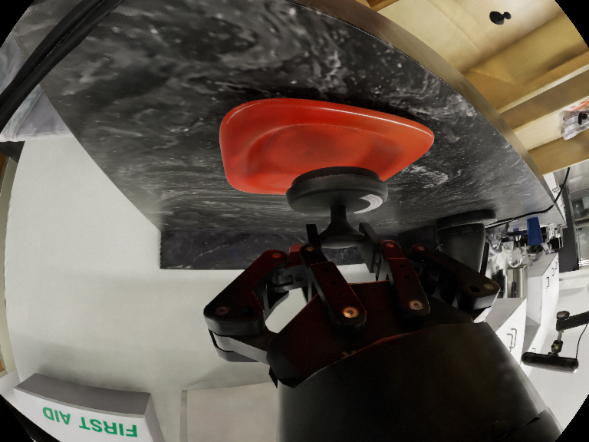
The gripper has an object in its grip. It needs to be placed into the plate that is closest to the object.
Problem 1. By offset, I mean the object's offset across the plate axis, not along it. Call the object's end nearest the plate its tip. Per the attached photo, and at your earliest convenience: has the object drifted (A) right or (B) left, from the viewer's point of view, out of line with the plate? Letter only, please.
A
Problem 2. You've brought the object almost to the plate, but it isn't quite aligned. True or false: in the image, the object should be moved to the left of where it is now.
True
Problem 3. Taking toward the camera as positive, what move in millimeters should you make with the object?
-7.2 mm
